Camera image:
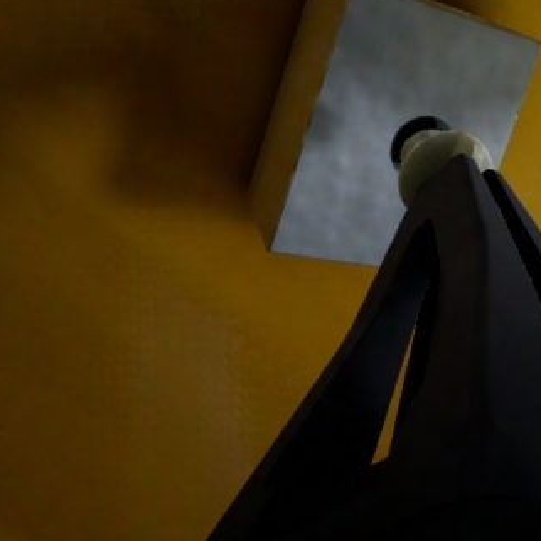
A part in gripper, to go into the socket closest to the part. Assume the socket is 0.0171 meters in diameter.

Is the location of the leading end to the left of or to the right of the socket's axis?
Left

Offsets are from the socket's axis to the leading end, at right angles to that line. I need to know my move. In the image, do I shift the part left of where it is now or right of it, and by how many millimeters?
Right of it, 6 mm

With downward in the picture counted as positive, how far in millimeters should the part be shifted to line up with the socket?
+6 mm

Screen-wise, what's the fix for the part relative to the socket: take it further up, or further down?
Take it further down on the screen.
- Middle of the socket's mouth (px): x=423, y=149
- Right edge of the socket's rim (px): x=455, y=143
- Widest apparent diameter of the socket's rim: 69 px
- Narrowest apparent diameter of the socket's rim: 61 px
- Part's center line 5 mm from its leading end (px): x=432, y=160
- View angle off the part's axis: 28°

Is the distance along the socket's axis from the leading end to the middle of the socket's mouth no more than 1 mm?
No
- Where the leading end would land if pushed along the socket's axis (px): x=399, y=127
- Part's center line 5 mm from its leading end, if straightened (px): x=432, y=159
